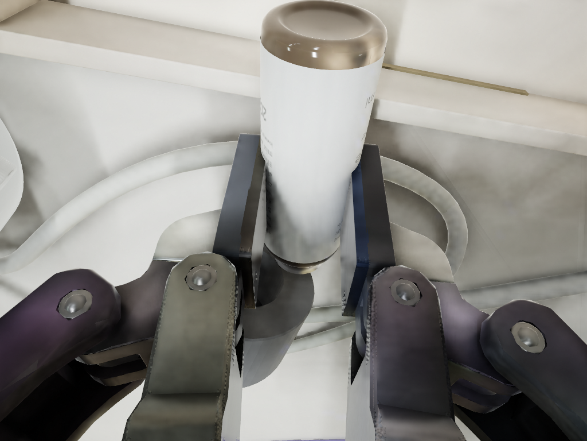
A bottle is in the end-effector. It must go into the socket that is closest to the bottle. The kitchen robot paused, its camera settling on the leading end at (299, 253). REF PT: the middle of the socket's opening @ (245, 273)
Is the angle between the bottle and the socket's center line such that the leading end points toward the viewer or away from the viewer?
away

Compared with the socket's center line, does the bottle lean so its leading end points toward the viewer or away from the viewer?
away

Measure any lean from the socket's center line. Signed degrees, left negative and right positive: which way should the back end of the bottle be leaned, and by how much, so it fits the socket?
+12.4°

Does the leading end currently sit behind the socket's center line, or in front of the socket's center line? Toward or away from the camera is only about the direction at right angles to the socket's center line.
behind

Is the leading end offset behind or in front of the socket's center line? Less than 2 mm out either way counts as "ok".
behind
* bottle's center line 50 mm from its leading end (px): (314, 114)
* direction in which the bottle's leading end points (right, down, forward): [-0.06, 0.67, 0.74]
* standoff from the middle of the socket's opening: 11.8 mm
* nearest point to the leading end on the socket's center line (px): (254, 248)
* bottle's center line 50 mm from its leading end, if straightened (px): (366, 110)
